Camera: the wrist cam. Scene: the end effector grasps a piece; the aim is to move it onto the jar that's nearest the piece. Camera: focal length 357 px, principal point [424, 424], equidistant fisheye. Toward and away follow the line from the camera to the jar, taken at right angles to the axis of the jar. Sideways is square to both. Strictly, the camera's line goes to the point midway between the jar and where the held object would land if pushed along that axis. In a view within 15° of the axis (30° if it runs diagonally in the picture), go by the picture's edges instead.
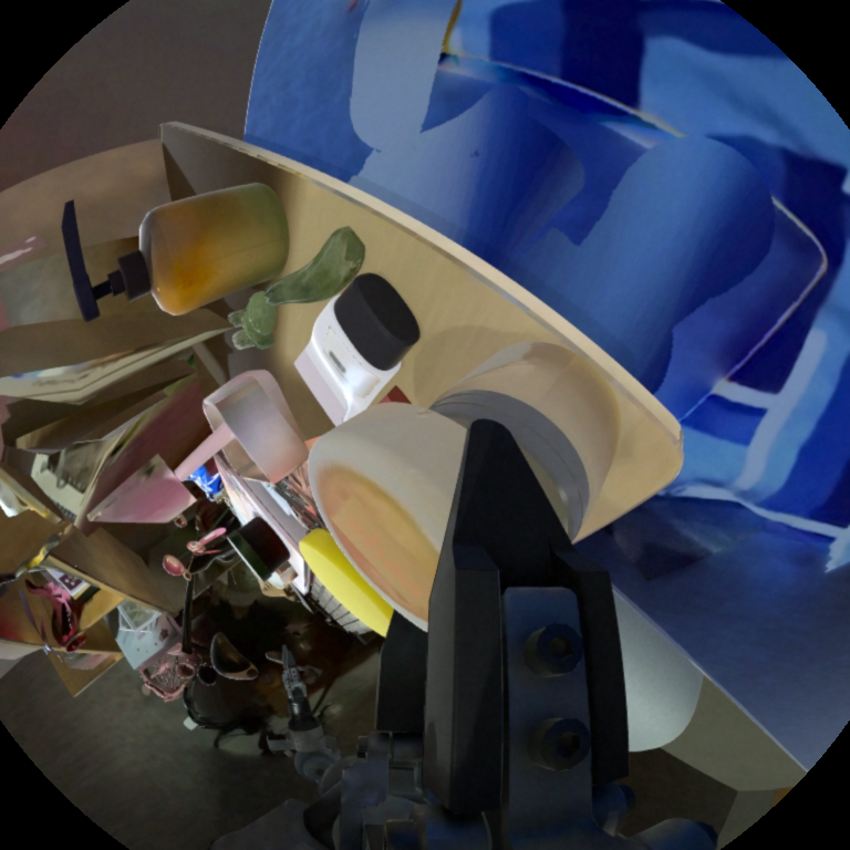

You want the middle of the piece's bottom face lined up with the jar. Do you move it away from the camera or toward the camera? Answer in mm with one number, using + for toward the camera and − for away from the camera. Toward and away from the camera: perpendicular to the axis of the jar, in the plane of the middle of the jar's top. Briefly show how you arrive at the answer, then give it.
Leading end at [438, 523], jar at [476, 502]
Gap along the axis ≈ 17.8 mm
Pushed straight on, it lands at [474, 482]
Its miss has a component of 13.5 px toward the camera
Scale that way ≈ 2.0 px/mm
Offset = 13.5 / 2.0 = 6.8 mm
Answer: -6.8
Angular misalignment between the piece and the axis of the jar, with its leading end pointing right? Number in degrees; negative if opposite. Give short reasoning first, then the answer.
Leading end at [438, 523]
10 mm back along its center line: [412, 547]
If it were straight, that would be at [413, 548]
The difference has a component of 2.1 px left
At about 4.04 px/mm, that's 2.1 / 4.04 = 0.5 mm
Its back end leans asin(0.5 / 10) = 3° that way, so its leading end points right
Answer: +3
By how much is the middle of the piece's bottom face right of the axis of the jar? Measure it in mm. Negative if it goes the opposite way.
-4.3
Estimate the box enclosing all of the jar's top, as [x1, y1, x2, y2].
[399, 412, 572, 570]
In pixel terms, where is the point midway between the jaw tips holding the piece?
[441, 501]
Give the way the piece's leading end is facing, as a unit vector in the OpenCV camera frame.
[0.65, -0.46, 0.61]
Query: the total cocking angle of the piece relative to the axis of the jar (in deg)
3°
